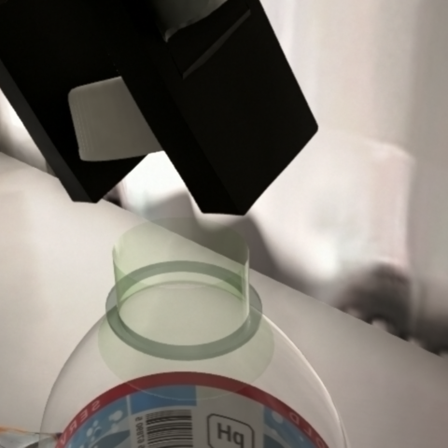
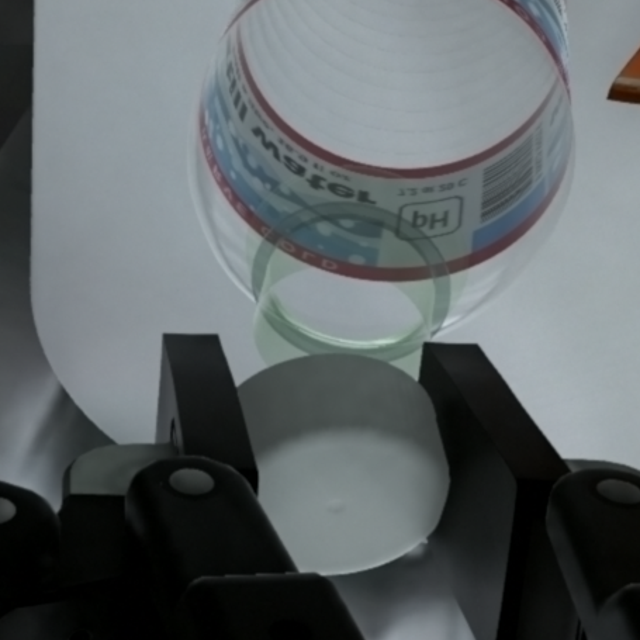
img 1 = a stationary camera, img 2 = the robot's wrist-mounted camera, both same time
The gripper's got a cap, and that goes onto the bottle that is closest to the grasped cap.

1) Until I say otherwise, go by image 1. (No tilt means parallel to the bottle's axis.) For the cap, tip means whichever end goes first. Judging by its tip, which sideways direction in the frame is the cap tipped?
Right

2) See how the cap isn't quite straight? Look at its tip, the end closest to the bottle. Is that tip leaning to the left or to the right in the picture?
Right

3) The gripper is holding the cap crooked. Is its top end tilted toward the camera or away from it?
away

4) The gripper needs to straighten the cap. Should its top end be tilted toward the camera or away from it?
toward

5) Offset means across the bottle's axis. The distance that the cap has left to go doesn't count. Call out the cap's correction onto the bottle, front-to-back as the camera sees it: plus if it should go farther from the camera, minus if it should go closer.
+1.5 mm

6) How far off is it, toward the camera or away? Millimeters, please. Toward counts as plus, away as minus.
+1.5 mm
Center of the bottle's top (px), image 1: [181, 301]
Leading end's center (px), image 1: [163, 138]
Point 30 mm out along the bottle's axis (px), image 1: [175, 150]
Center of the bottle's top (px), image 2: [348, 289]
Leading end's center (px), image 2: [322, 434]
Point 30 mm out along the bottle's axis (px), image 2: [319, 433]
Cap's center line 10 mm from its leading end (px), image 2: [334, 499]
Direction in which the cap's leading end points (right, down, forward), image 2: [-0.02, -0.60, 0.80]
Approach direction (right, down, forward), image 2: [0.26, -0.53, 0.81]
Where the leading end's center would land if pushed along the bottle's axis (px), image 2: [353, 276]
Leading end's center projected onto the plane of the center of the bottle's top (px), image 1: [171, 306]
